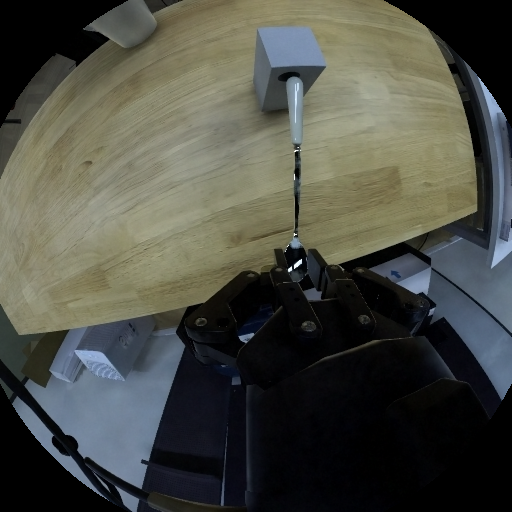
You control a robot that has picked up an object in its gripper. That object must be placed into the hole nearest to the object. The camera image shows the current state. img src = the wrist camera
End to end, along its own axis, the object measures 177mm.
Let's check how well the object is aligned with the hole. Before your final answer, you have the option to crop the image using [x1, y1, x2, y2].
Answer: [240, 40, 340, 140]
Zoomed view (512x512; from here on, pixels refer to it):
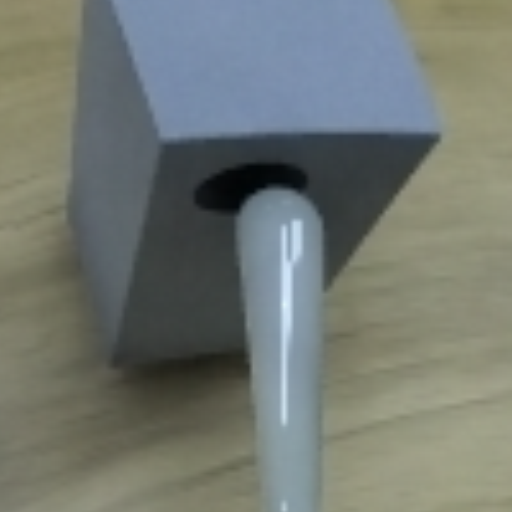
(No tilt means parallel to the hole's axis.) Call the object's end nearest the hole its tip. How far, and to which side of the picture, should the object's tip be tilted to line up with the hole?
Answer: 11.4° to the left
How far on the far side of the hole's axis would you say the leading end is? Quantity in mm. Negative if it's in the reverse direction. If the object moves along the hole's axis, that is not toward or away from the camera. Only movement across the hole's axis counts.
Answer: -2
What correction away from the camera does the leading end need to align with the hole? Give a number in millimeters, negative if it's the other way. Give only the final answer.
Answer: +2
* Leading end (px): (277, 190)
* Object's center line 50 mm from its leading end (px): (290, 466)
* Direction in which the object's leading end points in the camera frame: [-0.02, -0.92, -0.40]
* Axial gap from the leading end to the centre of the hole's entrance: 2 mm
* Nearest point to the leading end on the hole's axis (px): (254, 200)
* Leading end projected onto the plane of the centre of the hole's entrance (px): (273, 178)
